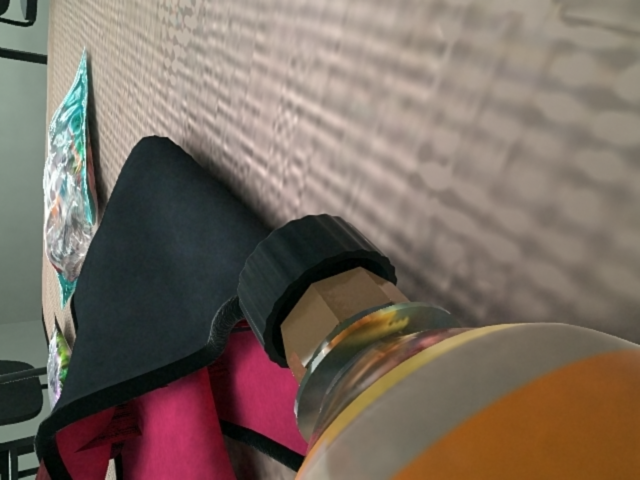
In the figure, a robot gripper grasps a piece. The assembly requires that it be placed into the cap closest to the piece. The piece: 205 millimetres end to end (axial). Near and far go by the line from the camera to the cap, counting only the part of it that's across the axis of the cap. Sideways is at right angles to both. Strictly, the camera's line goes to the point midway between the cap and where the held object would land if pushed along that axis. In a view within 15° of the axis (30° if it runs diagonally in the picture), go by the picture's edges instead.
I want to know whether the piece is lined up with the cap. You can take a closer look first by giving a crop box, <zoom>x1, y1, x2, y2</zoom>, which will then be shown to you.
<zoom>180, 140, 510, 470</zoom>
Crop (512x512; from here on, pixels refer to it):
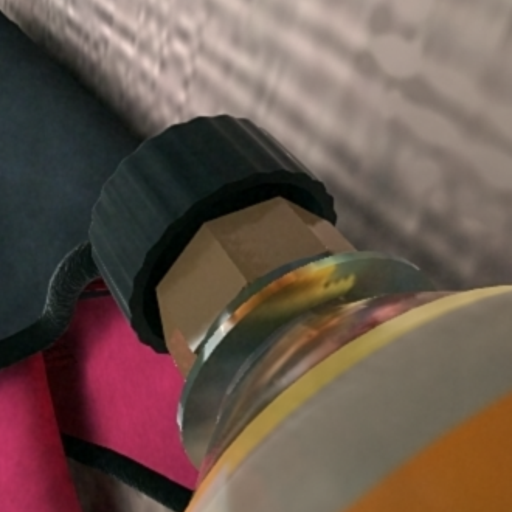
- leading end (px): (248, 283)
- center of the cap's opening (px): (239, 268)
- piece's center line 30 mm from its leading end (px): (384, 470)
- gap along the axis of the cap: 3 mm
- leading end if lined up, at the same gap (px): (249, 282)
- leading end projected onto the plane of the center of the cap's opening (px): (238, 270)
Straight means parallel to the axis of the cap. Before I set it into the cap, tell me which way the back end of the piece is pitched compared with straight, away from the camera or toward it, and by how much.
Toward the camera by 8°
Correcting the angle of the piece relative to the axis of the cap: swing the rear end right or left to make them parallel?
right
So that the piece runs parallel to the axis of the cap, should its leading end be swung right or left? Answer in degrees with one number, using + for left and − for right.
2
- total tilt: 8°
